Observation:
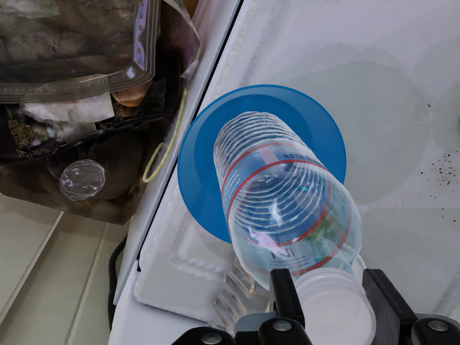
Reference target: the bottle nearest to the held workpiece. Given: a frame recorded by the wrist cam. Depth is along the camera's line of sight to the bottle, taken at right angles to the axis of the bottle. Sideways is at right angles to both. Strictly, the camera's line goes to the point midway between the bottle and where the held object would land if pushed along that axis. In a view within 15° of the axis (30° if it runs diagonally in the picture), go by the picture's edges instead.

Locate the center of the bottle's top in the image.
(325, 284)

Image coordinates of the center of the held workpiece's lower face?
(325, 305)

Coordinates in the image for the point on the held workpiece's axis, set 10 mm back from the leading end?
(331, 320)

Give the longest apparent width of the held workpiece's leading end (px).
83 px

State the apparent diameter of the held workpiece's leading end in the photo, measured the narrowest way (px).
75 px

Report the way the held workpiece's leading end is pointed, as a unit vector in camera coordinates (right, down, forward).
[0.01, -0.21, 0.98]

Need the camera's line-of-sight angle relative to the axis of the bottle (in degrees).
36°

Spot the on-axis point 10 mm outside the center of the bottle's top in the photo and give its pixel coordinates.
(333, 299)

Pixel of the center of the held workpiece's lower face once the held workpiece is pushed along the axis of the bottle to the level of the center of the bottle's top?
(310, 276)

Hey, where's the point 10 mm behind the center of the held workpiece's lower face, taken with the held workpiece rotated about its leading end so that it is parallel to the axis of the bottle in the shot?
(335, 323)

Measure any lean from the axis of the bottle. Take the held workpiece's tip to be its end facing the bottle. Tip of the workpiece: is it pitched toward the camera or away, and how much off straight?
Away, 9°

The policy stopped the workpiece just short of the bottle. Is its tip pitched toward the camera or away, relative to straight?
Its tip is pitched away from the camera.

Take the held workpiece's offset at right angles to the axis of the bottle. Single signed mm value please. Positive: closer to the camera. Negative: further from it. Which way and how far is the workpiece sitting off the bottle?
6.4

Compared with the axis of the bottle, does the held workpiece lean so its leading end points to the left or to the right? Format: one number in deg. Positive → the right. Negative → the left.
3

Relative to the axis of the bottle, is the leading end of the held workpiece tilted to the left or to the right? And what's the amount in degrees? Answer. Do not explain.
right, 3°
